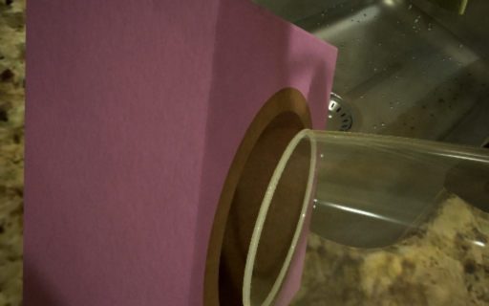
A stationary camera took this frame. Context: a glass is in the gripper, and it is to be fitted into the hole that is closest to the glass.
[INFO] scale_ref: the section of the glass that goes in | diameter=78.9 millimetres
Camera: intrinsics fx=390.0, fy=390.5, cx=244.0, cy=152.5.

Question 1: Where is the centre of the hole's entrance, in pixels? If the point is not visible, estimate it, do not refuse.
(272,219)
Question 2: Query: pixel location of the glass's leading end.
(282,221)
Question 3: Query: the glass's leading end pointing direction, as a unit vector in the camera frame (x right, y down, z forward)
[-0.91, -0.25, 0.34]
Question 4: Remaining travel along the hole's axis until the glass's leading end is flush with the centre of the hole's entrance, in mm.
4 mm
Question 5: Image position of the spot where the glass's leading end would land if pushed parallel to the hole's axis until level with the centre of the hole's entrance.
(272,218)
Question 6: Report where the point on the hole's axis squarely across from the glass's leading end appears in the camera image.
(282,221)
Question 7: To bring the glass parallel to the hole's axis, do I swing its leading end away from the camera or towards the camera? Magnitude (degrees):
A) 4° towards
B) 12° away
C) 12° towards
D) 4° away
D
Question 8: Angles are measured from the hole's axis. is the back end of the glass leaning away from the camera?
yes
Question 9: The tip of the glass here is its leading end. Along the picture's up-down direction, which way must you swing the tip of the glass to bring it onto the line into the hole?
Downward
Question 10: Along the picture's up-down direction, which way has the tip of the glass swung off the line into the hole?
Upward
